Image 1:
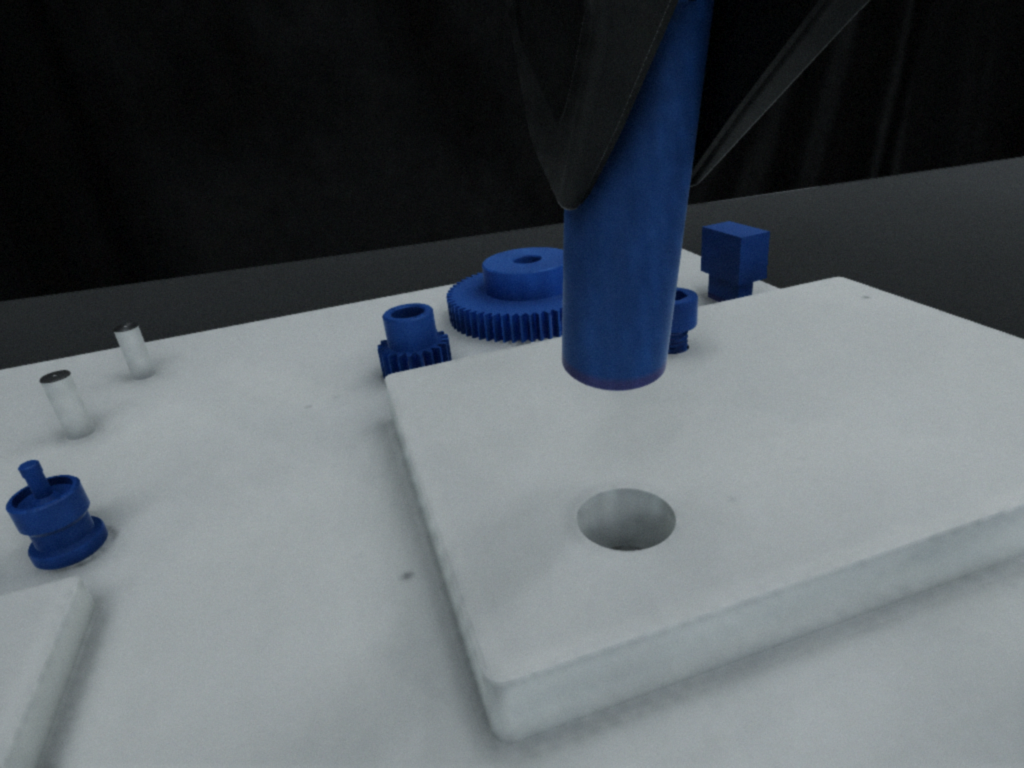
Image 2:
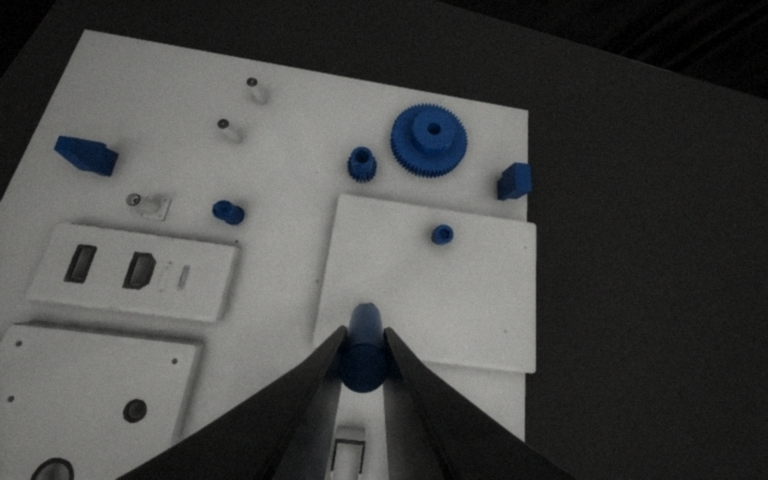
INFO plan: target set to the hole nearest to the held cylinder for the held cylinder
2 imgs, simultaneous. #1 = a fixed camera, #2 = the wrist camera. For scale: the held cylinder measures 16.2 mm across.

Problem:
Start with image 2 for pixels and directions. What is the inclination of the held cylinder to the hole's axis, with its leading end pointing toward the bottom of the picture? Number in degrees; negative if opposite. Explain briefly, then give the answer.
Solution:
Leading end at (366, 317)
30 mm back along its center line: (364, 342)
If it were straight, that would be at (366, 328)
The difference has a component of 13.7 px toward the bottom of the picture
At about 2.58 px/mm, that's 13.7 / 2.58 = 5.3 mm
Its back end leans asin(5.3 / 30) = 10° that way, so its leading end points toward the top of the picture
Answer: -10
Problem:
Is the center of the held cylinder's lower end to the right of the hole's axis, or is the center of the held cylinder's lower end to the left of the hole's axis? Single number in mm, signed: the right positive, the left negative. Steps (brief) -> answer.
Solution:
Leading end at (366, 317), hole at (366, 314)
Gap along the axis ≈ 29.0 mm
Pushed straight in, it lands at (365, 311)
Its miss has a component of 0.2 px to the left
Scale that way ≈ 1.51 px/mm
Offset = 0.2 / 1.51 = 0.1 mm
Answer: -0.1
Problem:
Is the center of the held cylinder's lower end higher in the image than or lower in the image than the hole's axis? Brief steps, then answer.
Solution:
Leading end at (366, 317), hole at (366, 314)
Gap along the axis ≈ 29.0 mm
Pushed straight in, it lands at (365, 311)
Its miss has a component of 3.3 px toward the top of the picture
Scale that way ≈ 1.57 px/mm
Offset = 3.3 / 1.57 = 2.1 mm
Answer: higher
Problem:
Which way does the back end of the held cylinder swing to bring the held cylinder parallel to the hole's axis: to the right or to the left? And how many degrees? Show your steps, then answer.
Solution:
Leading end at (366, 317)
30 mm back along its center line: (364, 342)
If it were straight, that would be at (366, 328)
The difference has a component of 1.2 px to the left
At about 2.44 px/mm, that's 1.2 / 2.44 = 0.5 mm
Its back end leans asin(0.5 / 30) = 1° that way, so its leading end points to the right
Answer: 1° right
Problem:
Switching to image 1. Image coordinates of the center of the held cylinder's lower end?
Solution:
(613, 362)
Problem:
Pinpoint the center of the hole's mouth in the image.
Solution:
(625, 517)
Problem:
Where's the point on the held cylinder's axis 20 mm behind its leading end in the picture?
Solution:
(621, 242)
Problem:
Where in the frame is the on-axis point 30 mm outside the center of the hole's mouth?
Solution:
(621, 360)
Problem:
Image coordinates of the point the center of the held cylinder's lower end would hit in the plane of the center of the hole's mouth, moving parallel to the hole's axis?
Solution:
(618, 510)
